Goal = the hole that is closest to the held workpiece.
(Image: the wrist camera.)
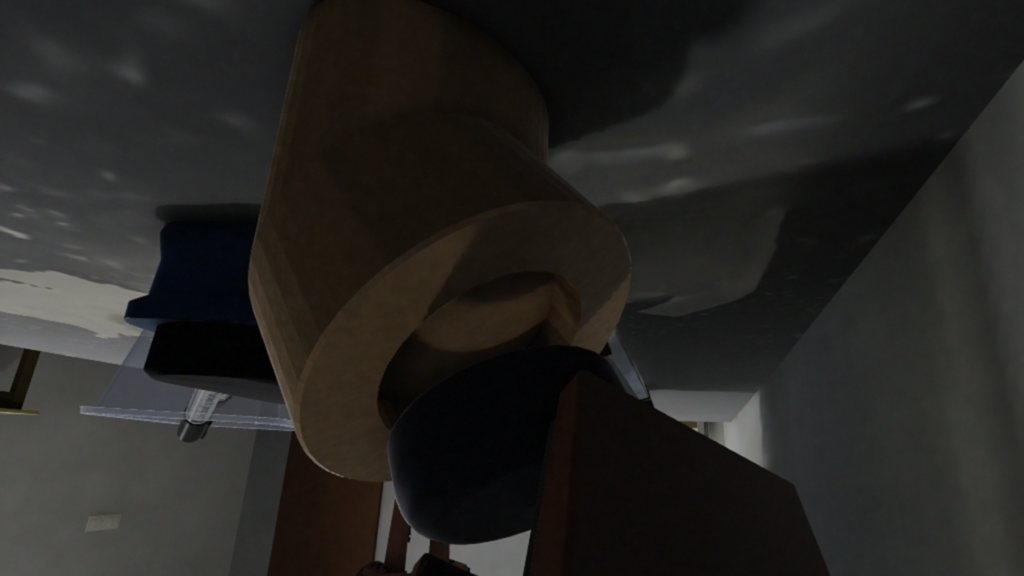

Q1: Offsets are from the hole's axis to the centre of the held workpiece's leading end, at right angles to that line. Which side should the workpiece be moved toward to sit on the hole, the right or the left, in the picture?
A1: right
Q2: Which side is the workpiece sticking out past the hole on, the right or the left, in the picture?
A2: left
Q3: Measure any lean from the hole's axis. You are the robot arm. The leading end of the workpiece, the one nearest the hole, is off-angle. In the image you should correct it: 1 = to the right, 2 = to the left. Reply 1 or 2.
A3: 2
